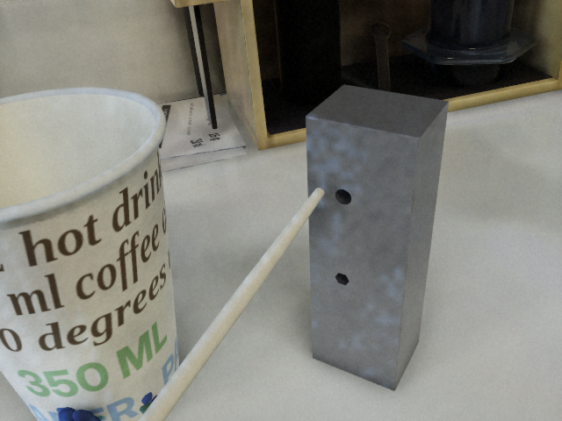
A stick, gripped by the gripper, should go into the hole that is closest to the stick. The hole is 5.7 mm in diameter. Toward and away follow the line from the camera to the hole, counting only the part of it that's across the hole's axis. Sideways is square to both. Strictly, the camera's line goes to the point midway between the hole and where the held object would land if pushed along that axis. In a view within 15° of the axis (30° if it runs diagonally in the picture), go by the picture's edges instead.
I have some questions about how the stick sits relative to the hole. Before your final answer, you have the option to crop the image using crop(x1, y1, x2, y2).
crop(260, 160, 360, 260)
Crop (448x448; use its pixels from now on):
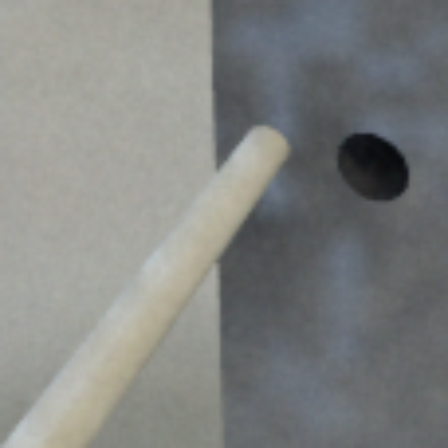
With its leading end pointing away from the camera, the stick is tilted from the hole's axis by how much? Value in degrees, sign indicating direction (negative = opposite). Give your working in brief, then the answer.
Leading end at (272, 139)
20 mm back along its center line: (129, 333)
If it were straight, that would be at (137, 283)
The difference has a component of 49.6 px farther from the camera
At about 10.26 px/mm, that's 49.6 / 10.26 = 4.8 mm
Its rear end leans asin(4.8 / 20) = 14° that way, so its leading end points closer to the camera
So: -14
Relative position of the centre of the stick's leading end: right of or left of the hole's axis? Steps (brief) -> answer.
Leading end at (272, 139), hole at (372, 167)
Gap along the axis ≈ 2.9 mm
Pushed straight in, it lands at (289, 120)
Its miss has a component of 92.9 px left
Scale that way ≈ 13.72 px/mm
Offset = 92.9 / 13.72 = 6.8 mm
So: left
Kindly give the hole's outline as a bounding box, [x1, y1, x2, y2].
[337, 133, 409, 201]
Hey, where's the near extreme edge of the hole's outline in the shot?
(393, 145)
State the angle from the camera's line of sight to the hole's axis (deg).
40 deg
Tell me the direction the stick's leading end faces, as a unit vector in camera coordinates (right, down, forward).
[0.52, -0.68, 0.51]
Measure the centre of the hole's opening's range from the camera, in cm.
18.3 cm
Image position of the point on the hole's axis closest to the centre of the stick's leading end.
(355, 187)
